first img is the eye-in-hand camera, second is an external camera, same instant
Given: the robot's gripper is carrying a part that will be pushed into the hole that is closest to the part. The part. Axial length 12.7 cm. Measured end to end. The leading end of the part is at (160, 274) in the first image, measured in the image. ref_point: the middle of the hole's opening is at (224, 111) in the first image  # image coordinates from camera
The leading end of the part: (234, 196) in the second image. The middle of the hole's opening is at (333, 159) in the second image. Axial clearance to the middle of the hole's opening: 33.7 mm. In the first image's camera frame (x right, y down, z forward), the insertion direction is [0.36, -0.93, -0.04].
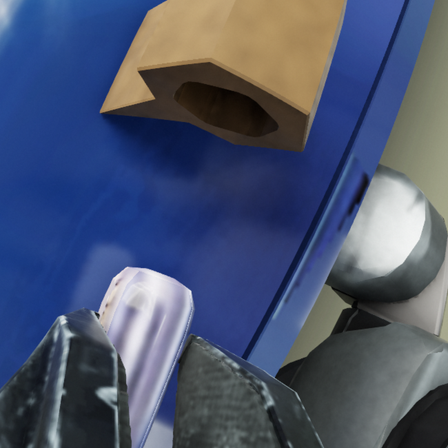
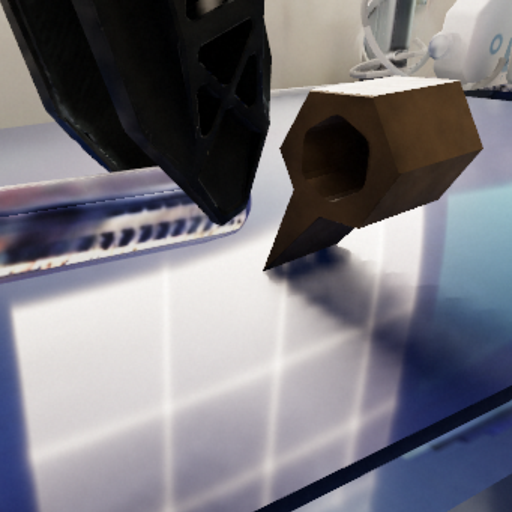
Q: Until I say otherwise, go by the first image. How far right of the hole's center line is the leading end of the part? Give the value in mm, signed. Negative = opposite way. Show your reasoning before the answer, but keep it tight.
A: Leading end at (160, 274), hole at (224, 111)
Gap along the axis ≈ 33.7 mm
Pushed straight in, it lands at (222, 115)
Its miss has a component of 0.5 px left
Scale that way ≈ 5.12 px/mm
Offset = 0.5 / 5.12 = 0.1 mm
So: -0.1

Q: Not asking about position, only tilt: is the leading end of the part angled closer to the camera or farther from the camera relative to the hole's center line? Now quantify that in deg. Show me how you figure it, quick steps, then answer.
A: Leading end at (160, 274)
10 mm back along its center line: (142, 323)
If it were straight, that would be at (142, 322)
The difference has a component of 0.7 px closer to the camera
At about 0.89 px/mm, that's 0.7 / 0.89 = 0.8 mm
Its back end leans asin(0.8 / 10) = 5° that way, so its leading end points farther from the camera
So: farther, 5°

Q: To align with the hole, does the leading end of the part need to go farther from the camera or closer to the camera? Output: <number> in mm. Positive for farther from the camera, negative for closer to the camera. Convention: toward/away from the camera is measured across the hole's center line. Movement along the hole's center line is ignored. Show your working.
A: The first image: leading end at (160, 274), hole at (224, 111)
The second image: leading end at (234, 196), hole at (333, 159)
Let g be the gap along the axis, d the offset away from the first image's camera, and s the offset to the right in the first image
s ≈ -0.1 mm
In the first image it looks 32.3 mm out along the axis: 0.93 g + 0.37 d = 32.3
In the second image it looks 2.6 mm across the axis (down is positive): 0.99 d + 0.12 s = 2.6
Solving: g = 33.7 mm, d = 2.6 mm
So: -2.6

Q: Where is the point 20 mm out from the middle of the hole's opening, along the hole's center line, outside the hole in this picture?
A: (187, 205)

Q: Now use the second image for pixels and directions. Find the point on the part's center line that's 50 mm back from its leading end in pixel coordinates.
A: (22, 233)

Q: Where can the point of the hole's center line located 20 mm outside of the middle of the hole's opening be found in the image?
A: (277, 174)

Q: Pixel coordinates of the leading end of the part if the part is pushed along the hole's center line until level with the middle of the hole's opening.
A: (334, 169)
